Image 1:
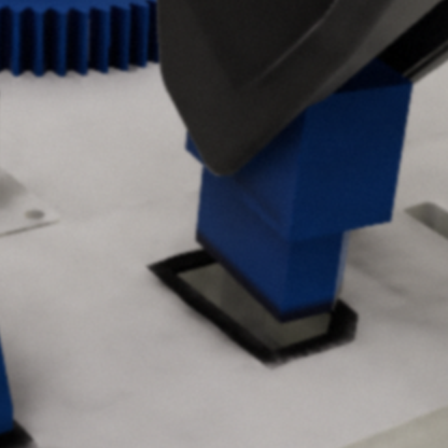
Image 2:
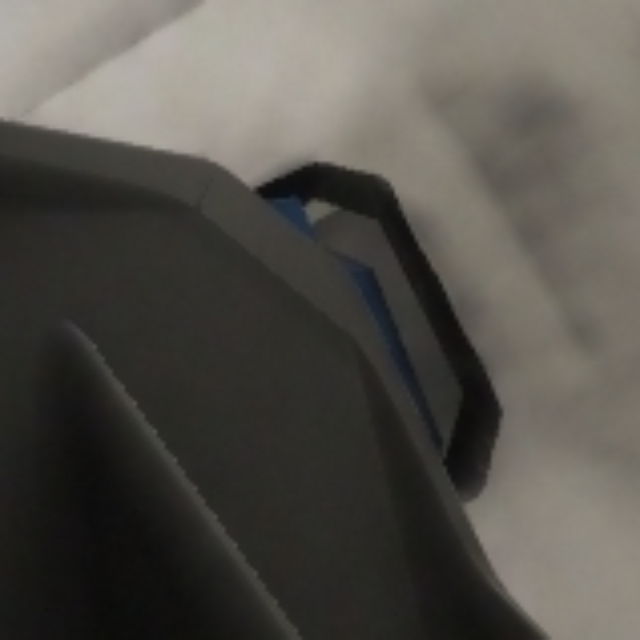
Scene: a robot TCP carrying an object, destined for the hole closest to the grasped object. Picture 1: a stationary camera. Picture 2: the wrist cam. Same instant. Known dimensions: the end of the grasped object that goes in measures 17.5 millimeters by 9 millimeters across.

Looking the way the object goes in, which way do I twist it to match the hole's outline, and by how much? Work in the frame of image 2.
Counterclockwise, 4.9°

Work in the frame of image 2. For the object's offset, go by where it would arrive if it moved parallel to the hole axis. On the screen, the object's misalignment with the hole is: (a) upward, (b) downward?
(b) downward

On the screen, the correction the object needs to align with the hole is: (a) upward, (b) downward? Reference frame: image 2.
(a) upward

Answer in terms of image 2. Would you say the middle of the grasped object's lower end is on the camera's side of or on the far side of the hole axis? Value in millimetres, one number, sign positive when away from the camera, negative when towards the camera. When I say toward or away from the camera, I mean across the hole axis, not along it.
0
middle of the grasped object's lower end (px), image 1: (274, 271)
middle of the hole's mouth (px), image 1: (260, 296)
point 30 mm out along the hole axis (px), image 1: (283, 26)
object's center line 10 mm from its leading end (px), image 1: (285, 185)
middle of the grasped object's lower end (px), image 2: (344, 382)
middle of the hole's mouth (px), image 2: (355, 341)
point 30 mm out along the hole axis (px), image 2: (123, 399)
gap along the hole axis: 4 mm
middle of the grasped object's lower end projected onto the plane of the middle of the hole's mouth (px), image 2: (369, 374)
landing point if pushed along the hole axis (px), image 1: (271, 306)
